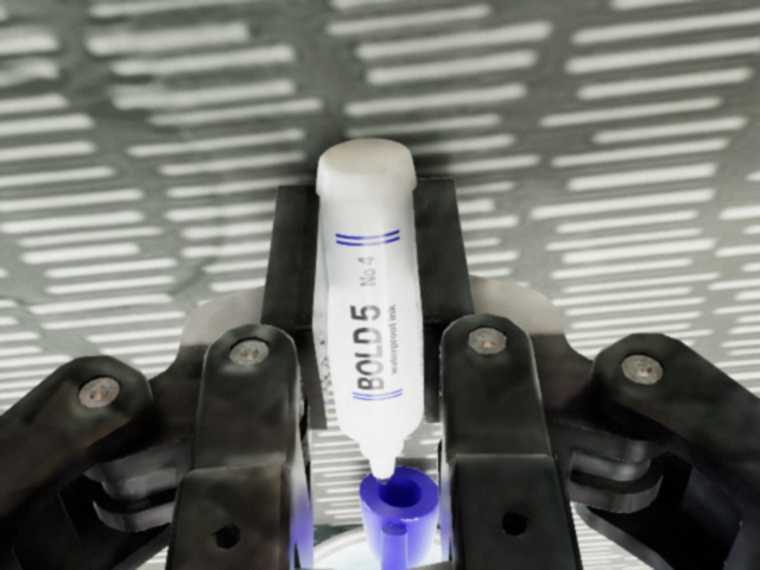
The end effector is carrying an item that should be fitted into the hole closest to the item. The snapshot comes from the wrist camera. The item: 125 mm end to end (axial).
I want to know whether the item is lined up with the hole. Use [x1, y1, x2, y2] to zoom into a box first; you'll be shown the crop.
[310, 420, 440, 550]
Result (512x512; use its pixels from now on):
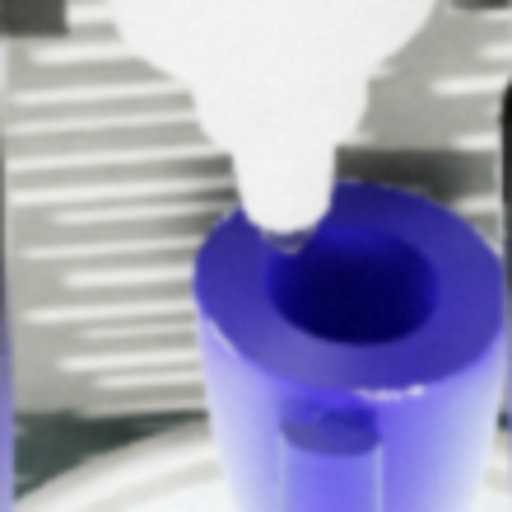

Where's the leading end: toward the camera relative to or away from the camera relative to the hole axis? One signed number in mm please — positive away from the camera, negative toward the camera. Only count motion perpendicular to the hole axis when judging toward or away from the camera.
2.5

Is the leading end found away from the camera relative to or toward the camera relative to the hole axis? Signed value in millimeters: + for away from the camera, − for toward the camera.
2.5

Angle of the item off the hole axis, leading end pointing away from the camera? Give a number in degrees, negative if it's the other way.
2

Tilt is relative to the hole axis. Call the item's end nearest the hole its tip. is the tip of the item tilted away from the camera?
yes

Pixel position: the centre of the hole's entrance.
(351, 285)

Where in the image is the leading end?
(289, 248)

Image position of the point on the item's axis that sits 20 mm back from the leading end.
(281, 119)

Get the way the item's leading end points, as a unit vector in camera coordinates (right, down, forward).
[0.03, 0.61, 0.79]

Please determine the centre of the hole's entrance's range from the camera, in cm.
24.0 cm

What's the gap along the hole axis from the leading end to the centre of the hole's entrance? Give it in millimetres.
0.8 mm

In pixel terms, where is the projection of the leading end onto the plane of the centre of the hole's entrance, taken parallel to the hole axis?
(289, 253)
